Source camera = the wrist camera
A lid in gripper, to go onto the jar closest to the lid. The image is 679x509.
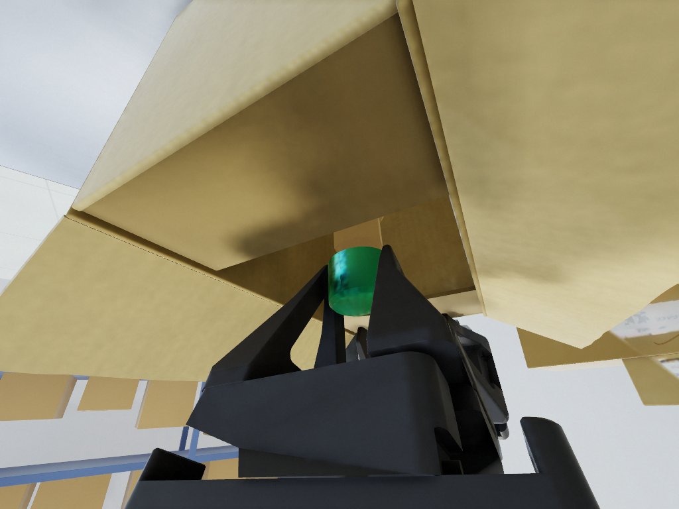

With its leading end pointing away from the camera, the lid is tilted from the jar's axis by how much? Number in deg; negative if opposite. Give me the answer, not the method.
5
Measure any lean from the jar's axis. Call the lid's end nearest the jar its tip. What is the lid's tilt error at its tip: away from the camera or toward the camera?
The tip is off by 5° away from the camera.
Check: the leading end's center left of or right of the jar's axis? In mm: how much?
Left, 0.6 mm
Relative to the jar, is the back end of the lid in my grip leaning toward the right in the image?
Yes
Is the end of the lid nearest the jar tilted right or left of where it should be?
left
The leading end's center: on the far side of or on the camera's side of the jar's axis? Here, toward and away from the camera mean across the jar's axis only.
Camera's side
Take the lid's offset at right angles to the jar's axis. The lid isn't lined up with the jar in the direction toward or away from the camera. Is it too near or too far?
Too near
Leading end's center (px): [358, 264]
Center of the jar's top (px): [358, 249]
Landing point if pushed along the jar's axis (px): [357, 246]
